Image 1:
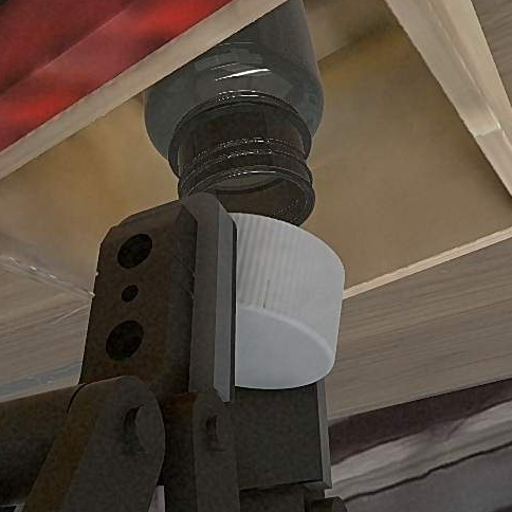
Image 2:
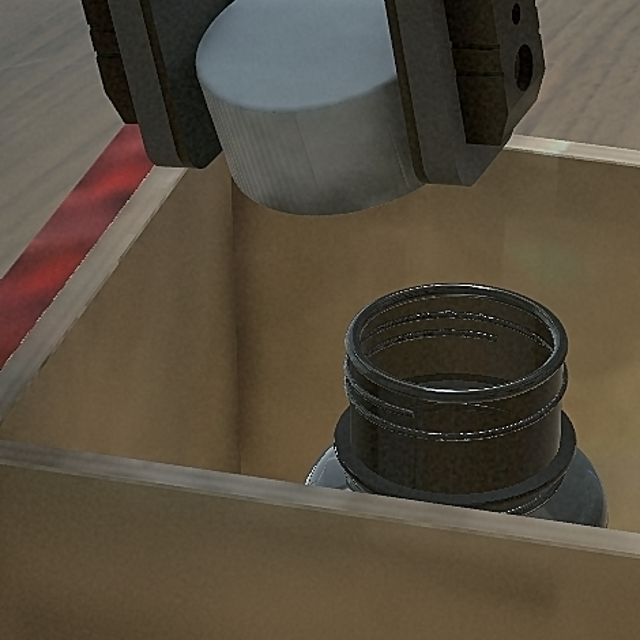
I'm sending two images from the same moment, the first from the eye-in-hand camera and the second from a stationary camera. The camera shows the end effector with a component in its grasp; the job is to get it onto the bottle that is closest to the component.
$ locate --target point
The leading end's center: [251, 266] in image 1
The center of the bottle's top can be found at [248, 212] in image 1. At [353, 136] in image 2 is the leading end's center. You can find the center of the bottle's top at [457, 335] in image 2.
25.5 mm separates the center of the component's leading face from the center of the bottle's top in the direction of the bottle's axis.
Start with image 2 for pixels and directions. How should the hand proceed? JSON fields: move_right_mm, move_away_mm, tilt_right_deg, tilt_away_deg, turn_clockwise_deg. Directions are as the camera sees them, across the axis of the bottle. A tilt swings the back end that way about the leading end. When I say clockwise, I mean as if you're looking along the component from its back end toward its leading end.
{"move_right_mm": 15.1, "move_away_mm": -13.1, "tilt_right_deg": 14, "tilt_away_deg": 9, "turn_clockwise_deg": 0}
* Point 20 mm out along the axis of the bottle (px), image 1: [259, 286]
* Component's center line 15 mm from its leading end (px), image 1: [238, 334]
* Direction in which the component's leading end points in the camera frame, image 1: [0.18, -0.86, 0.48]
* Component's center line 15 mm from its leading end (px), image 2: [327, 51]
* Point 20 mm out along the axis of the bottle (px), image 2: [459, 214]
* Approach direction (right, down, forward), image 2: [-0.06, 0.84, 0.54]
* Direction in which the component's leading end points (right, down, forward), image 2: [0.16, 0.72, 0.67]
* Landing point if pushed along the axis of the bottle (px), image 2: [354, 289]
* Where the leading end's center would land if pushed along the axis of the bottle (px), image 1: [236, 163]
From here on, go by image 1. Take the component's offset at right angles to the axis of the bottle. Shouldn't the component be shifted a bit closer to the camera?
No
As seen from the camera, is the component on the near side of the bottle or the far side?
near
